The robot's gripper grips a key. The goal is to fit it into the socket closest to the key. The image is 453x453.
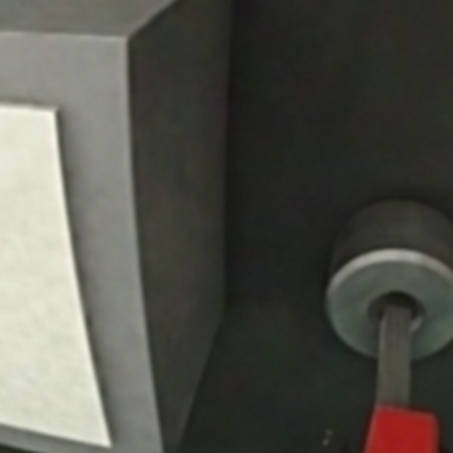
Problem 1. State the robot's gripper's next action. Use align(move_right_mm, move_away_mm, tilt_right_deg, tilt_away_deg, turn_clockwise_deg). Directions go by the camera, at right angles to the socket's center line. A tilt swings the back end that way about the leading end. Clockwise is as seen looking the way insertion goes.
align(-0.2, -0.2, 0, 1, 0)
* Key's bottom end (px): (396, 315)
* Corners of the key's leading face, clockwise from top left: (386, 303), (412, 307), (406, 327), (381, 323)
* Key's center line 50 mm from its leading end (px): (390, 442)
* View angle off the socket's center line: 40.2°
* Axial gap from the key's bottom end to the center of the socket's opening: 1.0 mm
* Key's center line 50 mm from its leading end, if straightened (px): (390, 444)
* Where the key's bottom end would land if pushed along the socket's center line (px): (396, 313)
